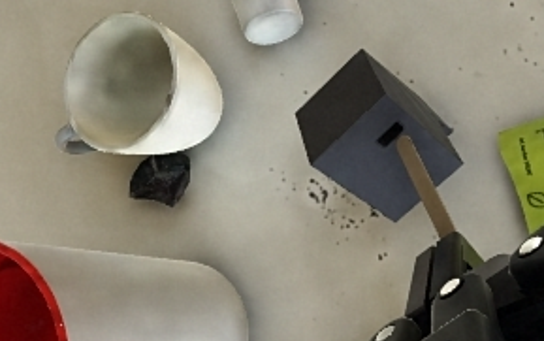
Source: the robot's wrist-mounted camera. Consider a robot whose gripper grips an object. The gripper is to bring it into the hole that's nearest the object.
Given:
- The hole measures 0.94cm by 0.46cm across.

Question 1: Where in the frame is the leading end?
(400, 138)
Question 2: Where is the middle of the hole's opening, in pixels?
(390, 134)
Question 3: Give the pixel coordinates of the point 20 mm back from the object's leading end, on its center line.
(421, 181)
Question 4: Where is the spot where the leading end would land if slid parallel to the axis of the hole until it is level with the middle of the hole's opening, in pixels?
(399, 136)
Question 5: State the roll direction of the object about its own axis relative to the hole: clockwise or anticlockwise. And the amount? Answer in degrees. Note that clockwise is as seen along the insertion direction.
Hard to tell from this view: probably between 14 deg clockwise and 16 deg anticlockwise. I'd look again from closer, or from another side.
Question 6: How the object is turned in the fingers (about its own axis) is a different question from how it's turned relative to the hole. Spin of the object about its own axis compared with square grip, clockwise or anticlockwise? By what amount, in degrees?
Can't tell exactly from this view: probably between 14 deg clockwise and 16 deg anticlockwise. I'd look again from closer, or from another side.
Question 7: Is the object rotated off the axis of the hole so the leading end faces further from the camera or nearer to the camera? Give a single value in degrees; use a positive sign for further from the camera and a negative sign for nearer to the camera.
-10
